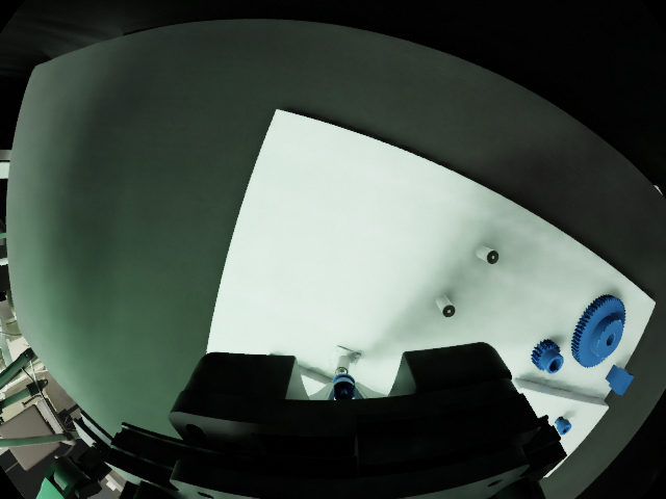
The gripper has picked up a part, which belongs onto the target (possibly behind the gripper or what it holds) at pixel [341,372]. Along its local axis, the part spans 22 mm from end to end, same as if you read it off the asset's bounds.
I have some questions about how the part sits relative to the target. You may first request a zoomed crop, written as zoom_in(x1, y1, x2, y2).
zoom_in(280, 340, 390, 450)
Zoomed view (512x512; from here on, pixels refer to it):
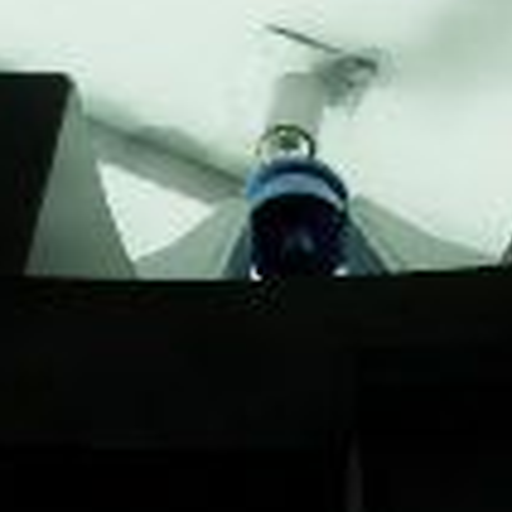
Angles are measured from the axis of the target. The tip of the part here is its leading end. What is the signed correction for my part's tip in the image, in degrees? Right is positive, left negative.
4°
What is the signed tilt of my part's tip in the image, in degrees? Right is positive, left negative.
-4°
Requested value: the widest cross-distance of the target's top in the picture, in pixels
62
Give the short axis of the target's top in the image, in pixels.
48
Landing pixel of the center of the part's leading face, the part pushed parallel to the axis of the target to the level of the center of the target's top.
(301, 175)
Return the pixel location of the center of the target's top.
(286, 152)
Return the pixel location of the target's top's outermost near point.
(291, 127)
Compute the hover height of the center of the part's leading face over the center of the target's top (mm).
6.6
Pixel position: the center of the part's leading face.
(296, 203)
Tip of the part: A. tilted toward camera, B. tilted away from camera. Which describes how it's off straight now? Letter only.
B
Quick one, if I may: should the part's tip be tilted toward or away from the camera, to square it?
Toward
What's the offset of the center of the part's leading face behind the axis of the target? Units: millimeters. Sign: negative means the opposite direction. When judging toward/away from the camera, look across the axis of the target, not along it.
+3.6
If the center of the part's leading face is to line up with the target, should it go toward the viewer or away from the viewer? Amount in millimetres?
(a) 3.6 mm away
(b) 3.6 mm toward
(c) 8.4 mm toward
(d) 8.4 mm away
b
